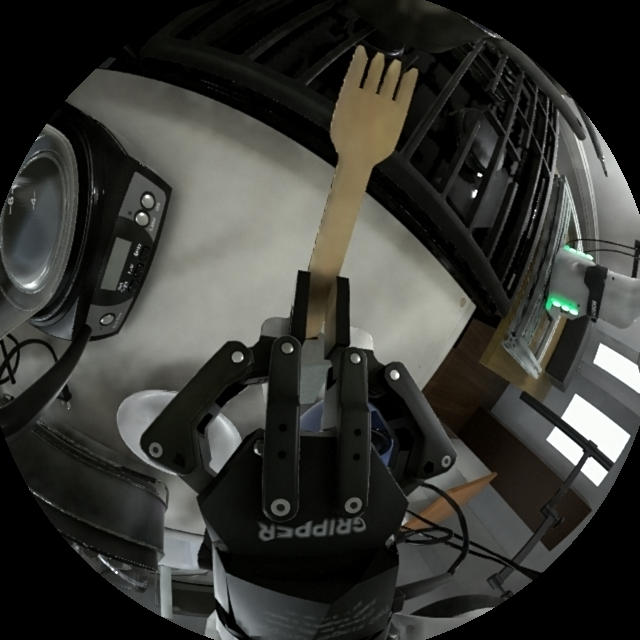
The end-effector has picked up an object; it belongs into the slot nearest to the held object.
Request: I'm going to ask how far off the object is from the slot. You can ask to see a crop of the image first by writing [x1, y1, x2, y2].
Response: [260, 260, 360, 360]
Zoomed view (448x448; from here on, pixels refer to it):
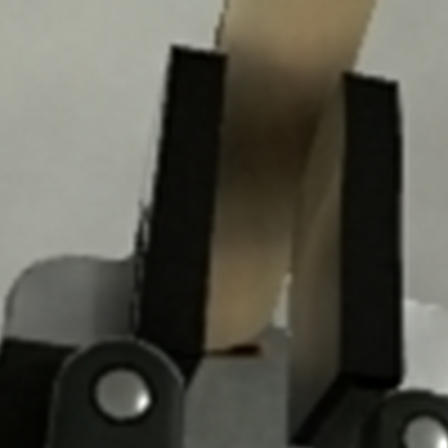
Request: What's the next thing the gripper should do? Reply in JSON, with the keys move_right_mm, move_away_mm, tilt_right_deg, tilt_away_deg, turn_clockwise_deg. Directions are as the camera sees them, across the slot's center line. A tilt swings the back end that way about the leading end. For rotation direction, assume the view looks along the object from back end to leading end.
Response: {"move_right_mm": 0.0, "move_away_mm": -0.2, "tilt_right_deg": 1, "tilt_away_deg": 1, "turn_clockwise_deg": -3}
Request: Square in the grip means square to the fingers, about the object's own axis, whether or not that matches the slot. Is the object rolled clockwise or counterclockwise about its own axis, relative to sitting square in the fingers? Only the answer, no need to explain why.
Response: counterclockwise
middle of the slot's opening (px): (203, 350)
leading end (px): (203, 346)
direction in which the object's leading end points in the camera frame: [-0.23, 0.69, 0.68]
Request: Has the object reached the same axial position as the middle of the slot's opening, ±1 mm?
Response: yes
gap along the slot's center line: 0.0007 m
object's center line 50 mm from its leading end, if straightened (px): (289, 67)
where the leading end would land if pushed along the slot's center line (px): (203, 349)
